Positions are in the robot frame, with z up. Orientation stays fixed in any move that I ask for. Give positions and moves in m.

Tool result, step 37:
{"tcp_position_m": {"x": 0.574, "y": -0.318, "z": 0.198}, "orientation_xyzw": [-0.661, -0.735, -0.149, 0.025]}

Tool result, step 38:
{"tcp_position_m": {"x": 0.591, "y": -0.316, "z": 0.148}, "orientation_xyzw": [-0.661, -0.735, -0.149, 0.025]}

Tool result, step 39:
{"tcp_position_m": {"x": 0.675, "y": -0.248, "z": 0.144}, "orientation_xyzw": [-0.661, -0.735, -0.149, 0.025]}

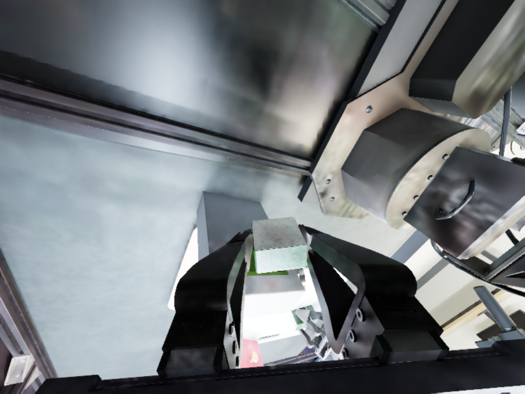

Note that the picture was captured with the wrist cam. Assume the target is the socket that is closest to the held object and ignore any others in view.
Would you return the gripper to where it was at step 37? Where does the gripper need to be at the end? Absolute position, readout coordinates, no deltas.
{"x": 0.574, "y": -0.318, "z": 0.198}
